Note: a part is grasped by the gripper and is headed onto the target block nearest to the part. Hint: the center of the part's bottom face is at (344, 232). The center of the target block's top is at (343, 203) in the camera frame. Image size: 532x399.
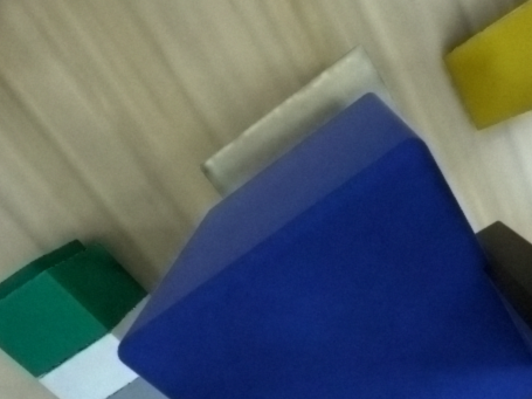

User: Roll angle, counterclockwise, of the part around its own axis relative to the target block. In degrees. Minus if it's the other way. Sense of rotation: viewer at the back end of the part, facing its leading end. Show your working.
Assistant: Across its leading end, its midline runs from (268, 279) to (425, 182)
Matched to the target block, that would run from (267, 279) to (426, 183)
So it's rolled about 0°
Final answer: 0
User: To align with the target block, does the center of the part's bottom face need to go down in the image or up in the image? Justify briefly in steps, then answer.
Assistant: Leading end at (344, 232), target block at (343, 203)
Gap along the axis ≈ 6.7 mm
Pushed straight on, it lands at (343, 226)
Its miss has a component of 22.3 px down in the image
Scale that way ≈ 3.43 px/mm
Offset = 22.3 / 3.43 = 6.5 mm
Final answer: up
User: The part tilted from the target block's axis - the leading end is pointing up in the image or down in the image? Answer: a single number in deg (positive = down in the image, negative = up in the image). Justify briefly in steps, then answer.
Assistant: Leading end at (344, 232)
50 mm back along its center line: (363, 364)
If it were straight, that would be at (361, 326)
The difference has a component of 40.0 px down in the image
At about 5.72 px/mm, that's 40.0 / 5.72 = 7.0 mm
Its back end leans asin(7.0 / 50) = 8° that way, so its leading end points up in the image
Final answer: -8
